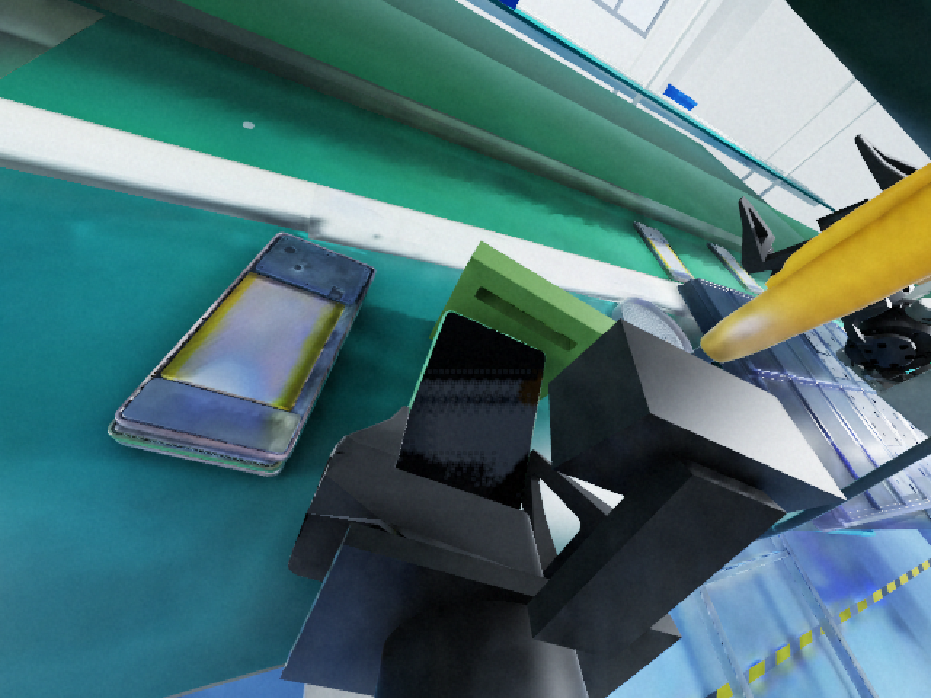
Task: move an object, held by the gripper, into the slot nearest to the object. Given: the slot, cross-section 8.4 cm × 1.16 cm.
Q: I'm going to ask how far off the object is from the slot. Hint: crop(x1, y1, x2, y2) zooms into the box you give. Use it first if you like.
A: crop(340, 140, 700, 500)
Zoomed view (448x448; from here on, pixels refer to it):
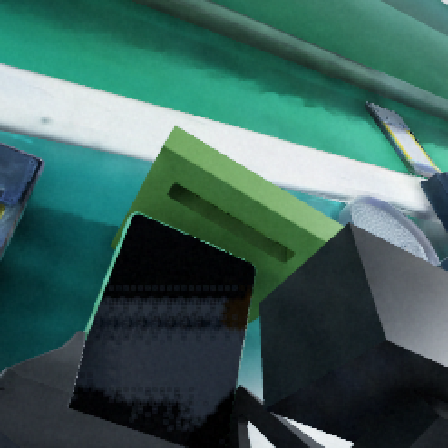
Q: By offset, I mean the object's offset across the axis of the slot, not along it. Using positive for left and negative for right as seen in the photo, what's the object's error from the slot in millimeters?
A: +17.0 mm
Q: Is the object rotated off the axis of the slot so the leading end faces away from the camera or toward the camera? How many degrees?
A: toward, 14 degrees
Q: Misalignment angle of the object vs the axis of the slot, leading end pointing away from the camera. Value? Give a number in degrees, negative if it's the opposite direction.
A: -14
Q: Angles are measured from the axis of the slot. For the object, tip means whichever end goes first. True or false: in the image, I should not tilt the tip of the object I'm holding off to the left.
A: True
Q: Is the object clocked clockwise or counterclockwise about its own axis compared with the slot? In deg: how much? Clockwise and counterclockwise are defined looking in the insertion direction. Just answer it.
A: clockwise, 1 degree
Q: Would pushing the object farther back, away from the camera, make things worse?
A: Yes
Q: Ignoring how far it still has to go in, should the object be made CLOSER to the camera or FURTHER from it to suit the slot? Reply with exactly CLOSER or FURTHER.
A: CLOSER
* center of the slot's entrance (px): (231, 224)
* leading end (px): (195, 239)
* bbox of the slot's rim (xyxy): [166, 181, 297, 263]
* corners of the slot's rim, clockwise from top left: (174, 181), (297, 253), (284, 263), (166, 195)
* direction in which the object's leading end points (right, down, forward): [0.27, -0.85, 0.46]
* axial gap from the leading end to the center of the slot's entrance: 19.2 mm
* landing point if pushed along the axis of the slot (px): (203, 219)
